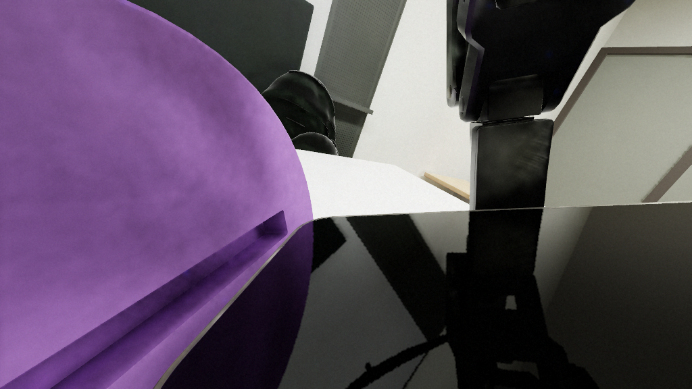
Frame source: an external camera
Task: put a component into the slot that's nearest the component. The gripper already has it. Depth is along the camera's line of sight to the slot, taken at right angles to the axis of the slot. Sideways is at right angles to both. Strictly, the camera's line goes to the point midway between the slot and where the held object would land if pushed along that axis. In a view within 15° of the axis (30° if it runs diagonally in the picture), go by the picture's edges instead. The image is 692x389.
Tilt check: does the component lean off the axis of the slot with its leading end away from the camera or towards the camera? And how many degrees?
3 deg towards
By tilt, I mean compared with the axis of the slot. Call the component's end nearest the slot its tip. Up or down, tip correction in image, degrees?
Up 3°
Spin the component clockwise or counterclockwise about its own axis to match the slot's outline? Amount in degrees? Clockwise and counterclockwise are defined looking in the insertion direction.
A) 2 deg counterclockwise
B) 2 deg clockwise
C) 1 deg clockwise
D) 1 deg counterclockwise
B
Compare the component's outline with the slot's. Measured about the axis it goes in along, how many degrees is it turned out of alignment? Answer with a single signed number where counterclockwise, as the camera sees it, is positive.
+2 degrees
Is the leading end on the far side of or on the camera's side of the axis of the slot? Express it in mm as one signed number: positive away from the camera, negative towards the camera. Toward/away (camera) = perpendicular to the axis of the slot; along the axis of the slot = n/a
2
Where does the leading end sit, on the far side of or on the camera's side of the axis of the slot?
Far side
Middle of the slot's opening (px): (217, 272)
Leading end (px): (259, 284)
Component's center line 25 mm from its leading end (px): (348, 287)
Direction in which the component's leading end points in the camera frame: [-0.97, 0.06, 0.22]
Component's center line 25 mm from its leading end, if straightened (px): (346, 292)
